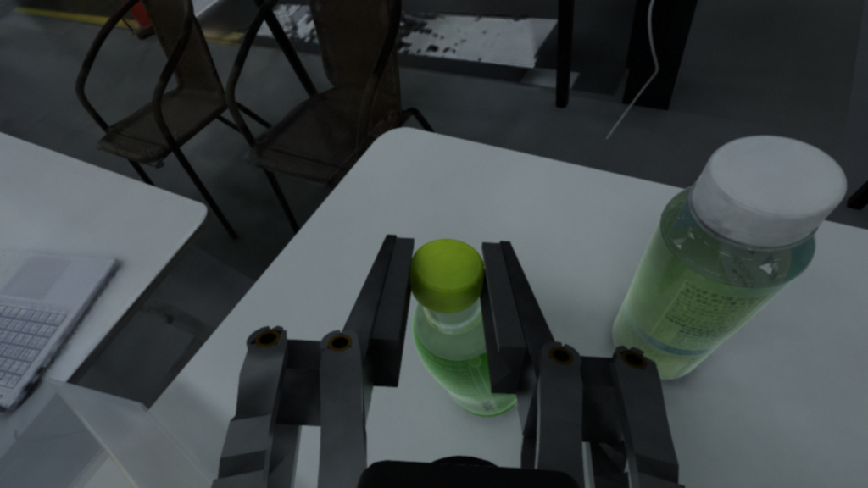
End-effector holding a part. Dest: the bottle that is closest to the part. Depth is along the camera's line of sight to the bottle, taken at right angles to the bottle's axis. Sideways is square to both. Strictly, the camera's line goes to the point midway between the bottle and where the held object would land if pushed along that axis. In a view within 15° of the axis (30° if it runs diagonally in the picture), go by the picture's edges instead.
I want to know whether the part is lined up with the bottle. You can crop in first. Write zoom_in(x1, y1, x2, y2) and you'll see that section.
zoom_in(390, 220, 540, 370)
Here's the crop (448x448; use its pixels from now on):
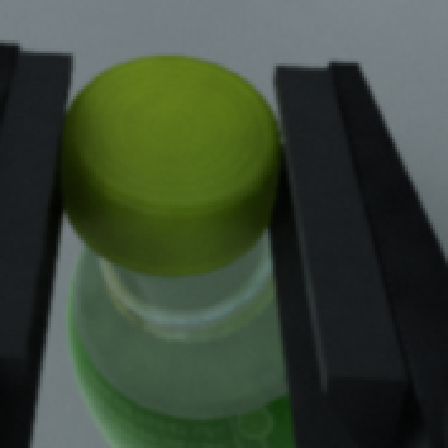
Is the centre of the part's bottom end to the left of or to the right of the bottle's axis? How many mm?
0.3 mm right
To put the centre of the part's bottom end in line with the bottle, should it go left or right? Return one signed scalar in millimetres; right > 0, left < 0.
-0.3
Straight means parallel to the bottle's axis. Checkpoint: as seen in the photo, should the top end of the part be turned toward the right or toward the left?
left
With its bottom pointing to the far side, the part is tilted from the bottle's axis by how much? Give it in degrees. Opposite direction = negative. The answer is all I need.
-6
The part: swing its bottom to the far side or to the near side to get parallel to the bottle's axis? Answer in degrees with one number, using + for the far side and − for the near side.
6
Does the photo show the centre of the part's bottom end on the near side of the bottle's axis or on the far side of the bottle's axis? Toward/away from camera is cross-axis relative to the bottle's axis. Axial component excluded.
Near side
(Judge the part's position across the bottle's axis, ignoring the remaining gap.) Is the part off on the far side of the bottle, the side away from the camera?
No
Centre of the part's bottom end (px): (167, 188)
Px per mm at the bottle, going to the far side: 5.7
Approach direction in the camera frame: [0.23, 0.54, 0.81]
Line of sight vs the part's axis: 39°
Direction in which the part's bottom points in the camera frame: [-0.03, 0.71, 0.70]
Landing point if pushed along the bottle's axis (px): (186, 231)
